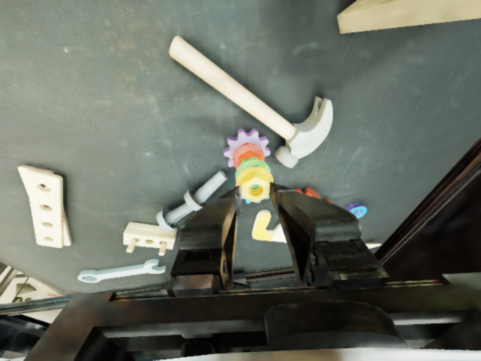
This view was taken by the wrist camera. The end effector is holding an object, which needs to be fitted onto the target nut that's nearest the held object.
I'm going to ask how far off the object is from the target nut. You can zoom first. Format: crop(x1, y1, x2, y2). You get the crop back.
crop(200, 130, 300, 230)
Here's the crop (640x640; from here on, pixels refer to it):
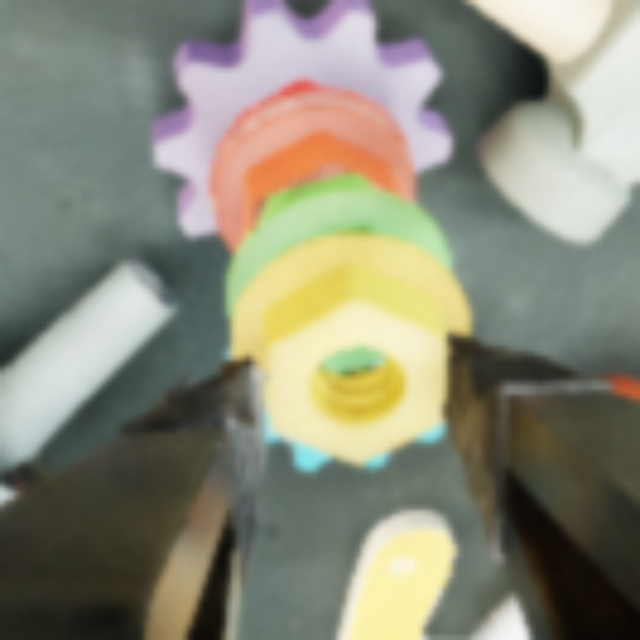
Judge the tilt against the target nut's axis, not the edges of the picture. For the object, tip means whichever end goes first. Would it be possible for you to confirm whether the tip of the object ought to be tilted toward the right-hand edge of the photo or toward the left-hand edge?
It ought to be tilted toward the left-hand edge.
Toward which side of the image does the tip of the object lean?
Right
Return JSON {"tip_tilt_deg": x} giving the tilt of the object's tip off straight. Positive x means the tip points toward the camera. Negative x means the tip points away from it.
{"tip_tilt_deg": -7.6}
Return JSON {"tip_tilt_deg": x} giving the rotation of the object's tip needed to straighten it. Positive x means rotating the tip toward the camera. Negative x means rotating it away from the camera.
{"tip_tilt_deg": 7.6}
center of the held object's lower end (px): [350, 336]
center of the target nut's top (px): [340, 290]
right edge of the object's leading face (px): [468, 309]
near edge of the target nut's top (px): [315, 196]
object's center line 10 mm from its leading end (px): [355, 376]
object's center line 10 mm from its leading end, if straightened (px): [362, 382]
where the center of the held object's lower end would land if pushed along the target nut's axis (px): [338, 292]
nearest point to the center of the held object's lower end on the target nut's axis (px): [352, 334]
